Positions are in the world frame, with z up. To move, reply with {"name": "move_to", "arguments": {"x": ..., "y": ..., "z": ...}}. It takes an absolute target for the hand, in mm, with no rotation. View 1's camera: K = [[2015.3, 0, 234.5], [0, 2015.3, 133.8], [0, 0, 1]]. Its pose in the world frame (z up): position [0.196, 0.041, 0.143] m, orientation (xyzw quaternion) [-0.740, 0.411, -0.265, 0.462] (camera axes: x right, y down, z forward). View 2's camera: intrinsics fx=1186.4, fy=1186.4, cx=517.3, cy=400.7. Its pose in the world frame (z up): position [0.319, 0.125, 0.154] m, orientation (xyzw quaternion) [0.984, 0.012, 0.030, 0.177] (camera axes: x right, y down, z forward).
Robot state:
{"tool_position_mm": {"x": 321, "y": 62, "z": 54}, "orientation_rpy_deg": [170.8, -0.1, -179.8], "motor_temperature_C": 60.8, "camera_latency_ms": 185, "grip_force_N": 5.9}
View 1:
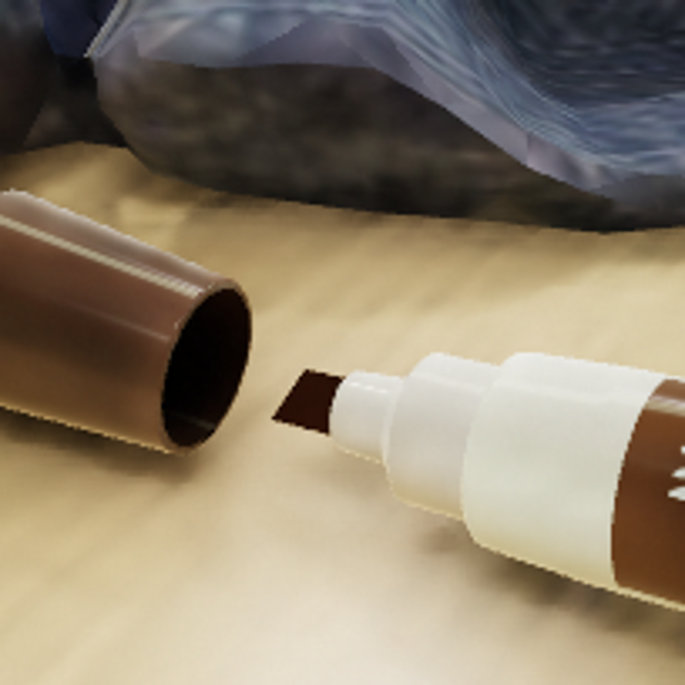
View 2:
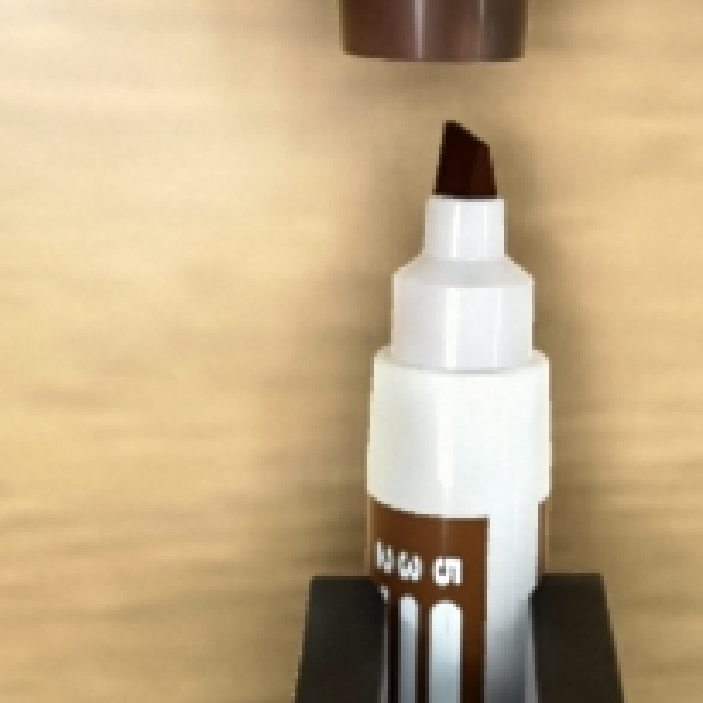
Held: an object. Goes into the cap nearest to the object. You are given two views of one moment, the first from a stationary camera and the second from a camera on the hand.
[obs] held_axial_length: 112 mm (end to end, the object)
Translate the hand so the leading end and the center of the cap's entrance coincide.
{"name": "move_to", "arguments": {"x": 318, "y": 68, "z": 57}}

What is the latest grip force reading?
5.9 N
